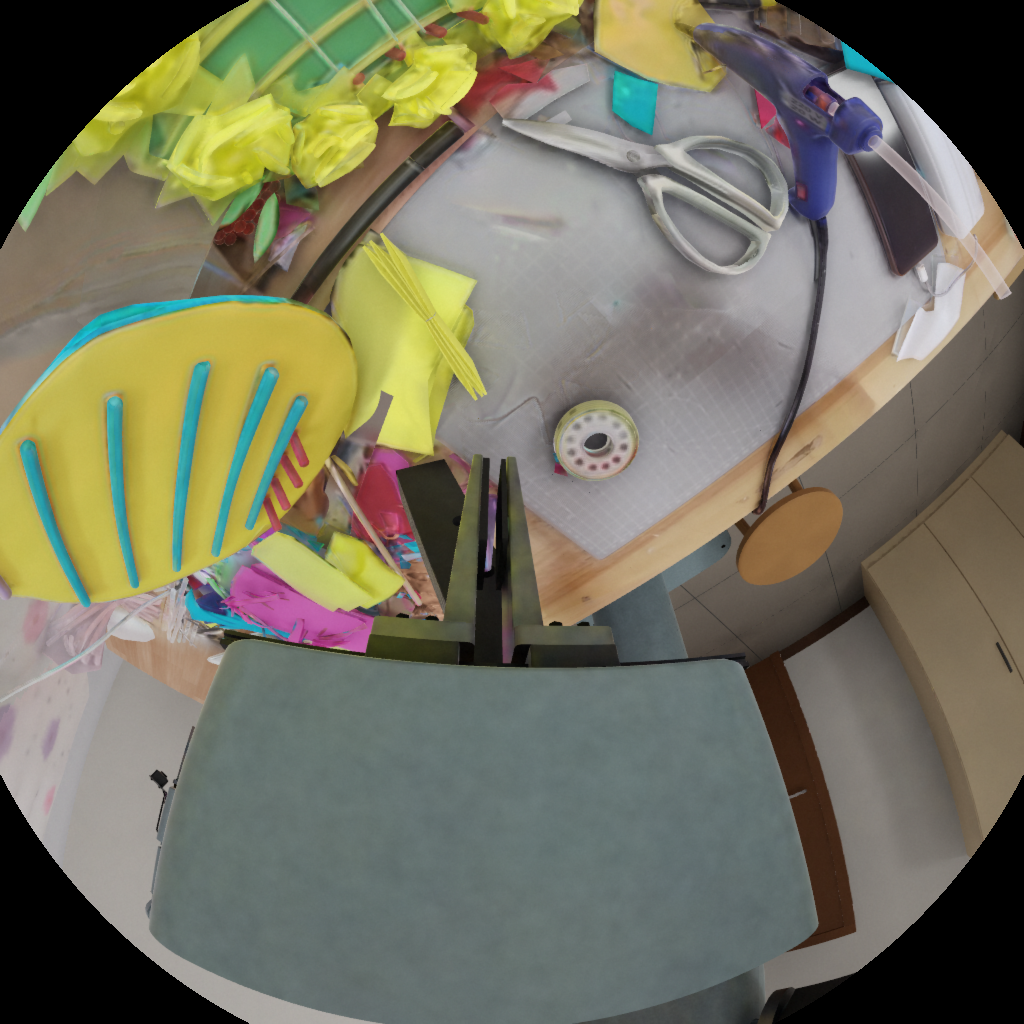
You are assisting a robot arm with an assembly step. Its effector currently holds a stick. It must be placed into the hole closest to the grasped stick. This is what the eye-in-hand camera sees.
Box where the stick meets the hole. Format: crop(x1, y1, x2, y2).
crop(420, 500, 520, 600)
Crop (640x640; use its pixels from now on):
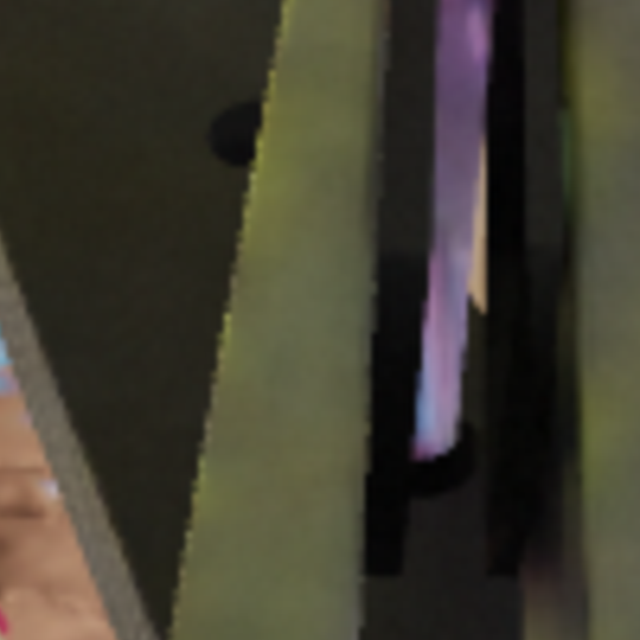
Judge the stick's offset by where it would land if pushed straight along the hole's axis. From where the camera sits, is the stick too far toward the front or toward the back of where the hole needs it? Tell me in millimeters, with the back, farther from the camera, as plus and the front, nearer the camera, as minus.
-1.5 mm
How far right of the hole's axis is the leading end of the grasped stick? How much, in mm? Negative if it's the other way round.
-0.5
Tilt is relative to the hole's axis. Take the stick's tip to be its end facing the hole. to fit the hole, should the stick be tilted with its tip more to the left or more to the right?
right
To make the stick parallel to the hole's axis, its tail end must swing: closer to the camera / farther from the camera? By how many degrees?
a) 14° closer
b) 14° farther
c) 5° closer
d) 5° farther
a
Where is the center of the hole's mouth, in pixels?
x=424, y=453
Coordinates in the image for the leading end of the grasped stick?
x=418, y=439
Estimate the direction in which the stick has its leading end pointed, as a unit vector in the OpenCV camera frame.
[-0.10, 0.89, 0.45]
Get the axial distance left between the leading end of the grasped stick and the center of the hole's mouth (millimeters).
3.4 mm
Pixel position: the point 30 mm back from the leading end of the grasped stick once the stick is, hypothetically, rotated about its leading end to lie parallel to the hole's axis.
x=409, y=159
